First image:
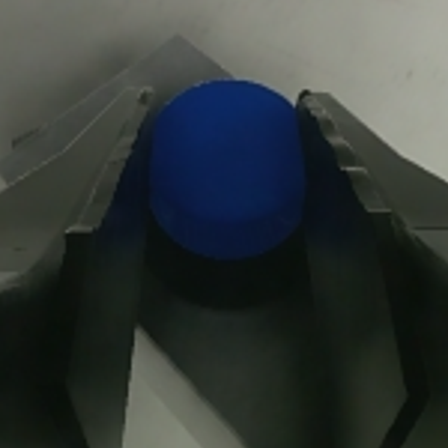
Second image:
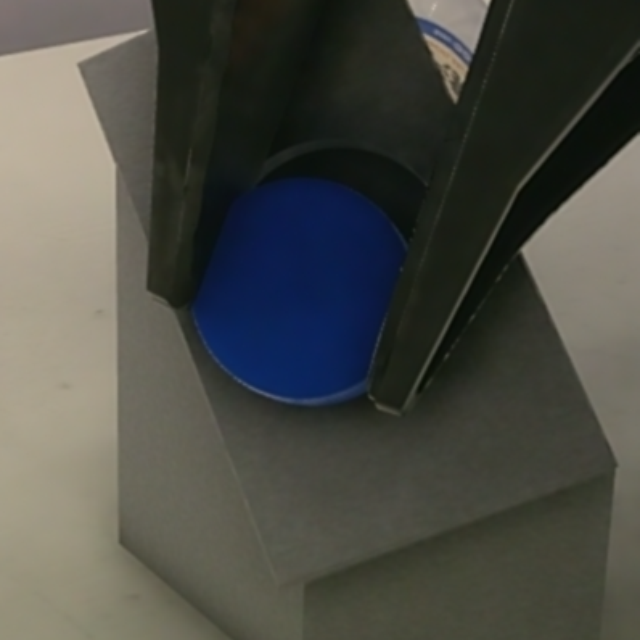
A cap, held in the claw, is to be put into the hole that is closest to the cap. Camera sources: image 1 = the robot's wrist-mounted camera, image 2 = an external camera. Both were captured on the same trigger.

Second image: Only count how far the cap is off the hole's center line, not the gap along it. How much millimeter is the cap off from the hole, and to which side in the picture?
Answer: 3 mm to the left

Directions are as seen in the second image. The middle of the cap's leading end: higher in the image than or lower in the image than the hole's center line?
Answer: Lower
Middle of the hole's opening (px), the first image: (228, 218)
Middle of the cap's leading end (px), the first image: (229, 180)
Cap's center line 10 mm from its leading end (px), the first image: (230, 150)
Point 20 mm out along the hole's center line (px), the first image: (230, 154)
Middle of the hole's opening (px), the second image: (331, 253)
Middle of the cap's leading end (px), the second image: (310, 295)
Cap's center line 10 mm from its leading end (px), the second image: (300, 287)
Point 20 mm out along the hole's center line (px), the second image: (310, 235)
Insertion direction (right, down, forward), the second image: [0.31, 0.19, 0.93]
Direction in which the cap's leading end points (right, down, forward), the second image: [0.31, 0.21, 0.93]
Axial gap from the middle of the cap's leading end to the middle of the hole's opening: 1 mm
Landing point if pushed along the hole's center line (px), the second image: (312, 296)
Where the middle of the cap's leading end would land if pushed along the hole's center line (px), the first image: (229, 184)
